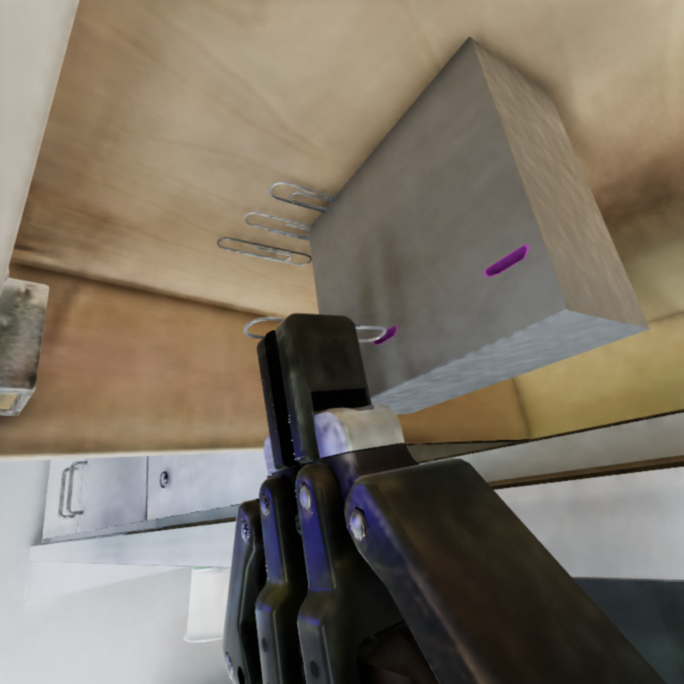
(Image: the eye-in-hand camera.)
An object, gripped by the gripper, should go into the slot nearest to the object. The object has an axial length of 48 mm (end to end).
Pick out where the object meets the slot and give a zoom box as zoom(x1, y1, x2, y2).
zoom(340, 290, 440, 390)
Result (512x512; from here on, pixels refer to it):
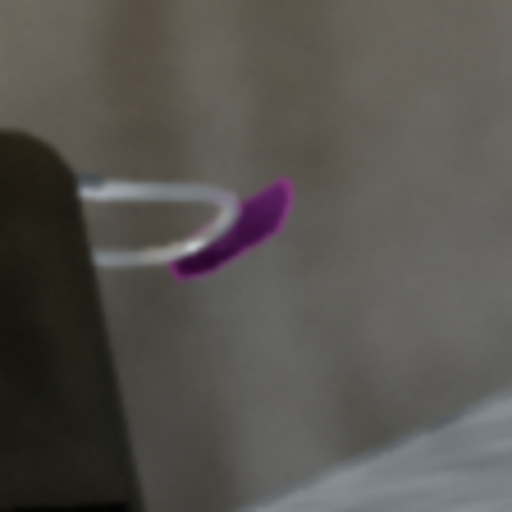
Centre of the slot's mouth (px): (230, 236)
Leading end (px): (225, 229)
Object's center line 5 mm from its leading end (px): (163, 227)
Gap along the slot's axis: 0.08 cm
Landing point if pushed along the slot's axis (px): (235, 230)
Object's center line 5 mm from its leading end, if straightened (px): (162, 222)
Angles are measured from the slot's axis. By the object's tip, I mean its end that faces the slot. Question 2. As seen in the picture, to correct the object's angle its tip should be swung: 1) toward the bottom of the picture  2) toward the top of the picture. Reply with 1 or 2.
1
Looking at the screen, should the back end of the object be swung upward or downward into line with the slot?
upward
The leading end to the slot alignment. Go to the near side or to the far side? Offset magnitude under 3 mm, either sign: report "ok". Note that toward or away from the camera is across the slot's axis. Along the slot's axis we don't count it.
ok
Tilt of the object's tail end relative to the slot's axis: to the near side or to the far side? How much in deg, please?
Near side, 1°
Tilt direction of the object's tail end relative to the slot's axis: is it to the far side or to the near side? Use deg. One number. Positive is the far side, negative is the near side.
-1
